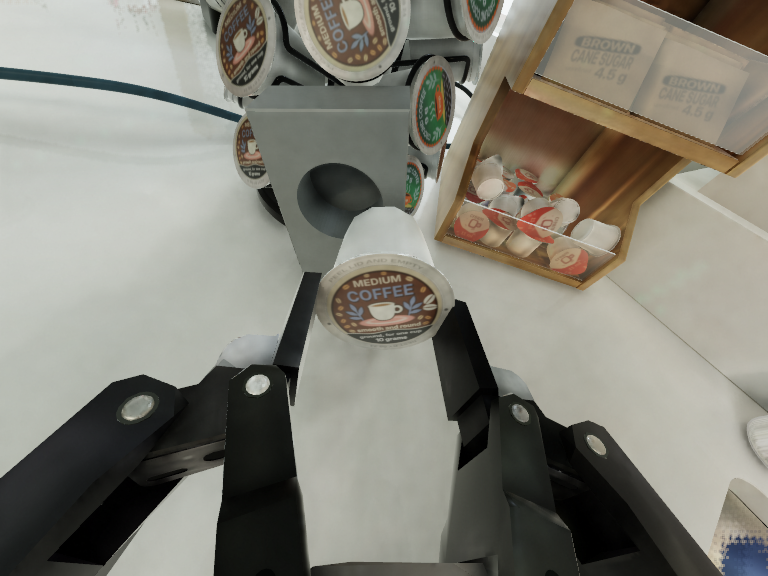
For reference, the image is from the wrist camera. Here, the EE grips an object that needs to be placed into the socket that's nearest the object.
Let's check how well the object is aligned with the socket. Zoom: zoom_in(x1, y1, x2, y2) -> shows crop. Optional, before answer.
zoom_in(210, 70, 540, 400)
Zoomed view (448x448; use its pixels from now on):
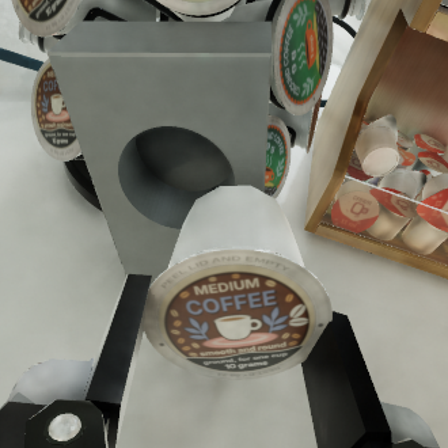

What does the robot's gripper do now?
Swing the object's rear end 8 degrees to the far side, pivoting on its leading end. Move the object 0.0242 m left and 0.0014 m to the near side. Then slide it straight in.
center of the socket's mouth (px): [177, 184]
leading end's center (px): [236, 231]
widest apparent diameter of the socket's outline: 121 px
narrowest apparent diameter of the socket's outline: 98 px
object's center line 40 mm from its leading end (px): [236, 311]
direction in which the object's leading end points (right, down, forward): [0.00, -0.68, 0.73]
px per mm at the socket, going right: 2.7
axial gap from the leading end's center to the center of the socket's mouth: 0.0191 m
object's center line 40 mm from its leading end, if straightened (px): [229, 322]
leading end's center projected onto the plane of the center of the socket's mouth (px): [238, 199]
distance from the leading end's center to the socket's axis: 0.0242 m
